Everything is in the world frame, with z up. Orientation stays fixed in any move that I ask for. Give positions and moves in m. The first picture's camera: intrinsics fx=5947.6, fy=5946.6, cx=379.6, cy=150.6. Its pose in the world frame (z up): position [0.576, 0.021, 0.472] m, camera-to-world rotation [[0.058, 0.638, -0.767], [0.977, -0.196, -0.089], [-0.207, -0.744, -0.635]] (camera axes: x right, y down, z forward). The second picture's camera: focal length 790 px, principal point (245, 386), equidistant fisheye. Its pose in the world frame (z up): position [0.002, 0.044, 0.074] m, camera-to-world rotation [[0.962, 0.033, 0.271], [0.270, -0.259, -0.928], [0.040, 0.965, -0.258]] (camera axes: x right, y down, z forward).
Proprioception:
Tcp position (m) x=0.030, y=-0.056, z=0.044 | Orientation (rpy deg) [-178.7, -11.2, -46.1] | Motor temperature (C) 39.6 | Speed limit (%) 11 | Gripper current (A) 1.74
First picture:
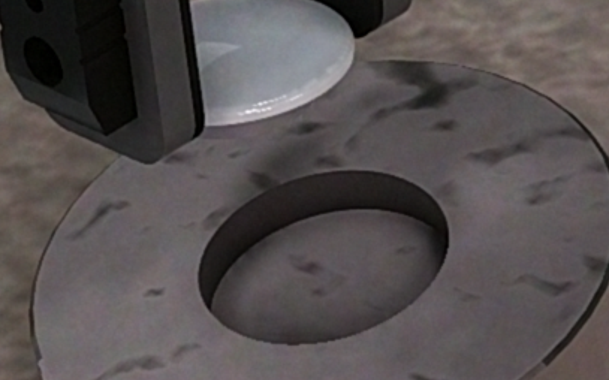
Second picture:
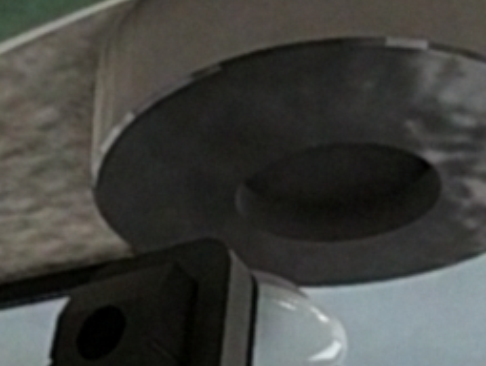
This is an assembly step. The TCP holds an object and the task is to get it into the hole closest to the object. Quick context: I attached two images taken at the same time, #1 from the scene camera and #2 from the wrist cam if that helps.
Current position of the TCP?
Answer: x=0.030, y=-0.056, z=0.044
